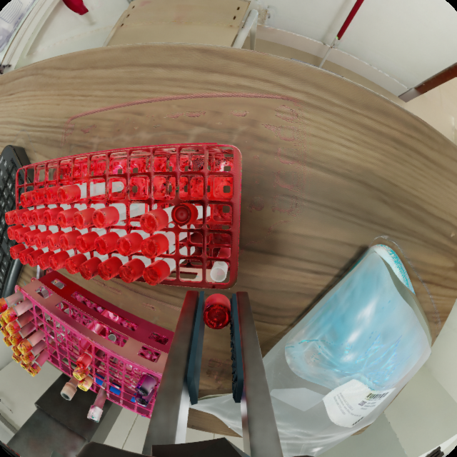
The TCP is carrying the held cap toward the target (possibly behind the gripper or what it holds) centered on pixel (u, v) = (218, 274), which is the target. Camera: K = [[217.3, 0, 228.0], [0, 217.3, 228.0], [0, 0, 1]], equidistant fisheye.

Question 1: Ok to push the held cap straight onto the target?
Not yet. Tilt the held cap's tail end 3.3° left and 7.4° away from the camera, pivoting on its leading end. Shift the held cap 4 mm left and 6 mm towards the camera. Then push it straight on.
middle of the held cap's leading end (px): (217, 305)
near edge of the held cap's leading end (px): (220, 293)
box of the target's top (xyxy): [209, 266, 226, 282]
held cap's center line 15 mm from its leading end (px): (216, 316)
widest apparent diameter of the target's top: 17 px
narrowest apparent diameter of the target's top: 15 px
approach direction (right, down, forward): [0.06, -0.15, 0.99]
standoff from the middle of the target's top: 31 mm
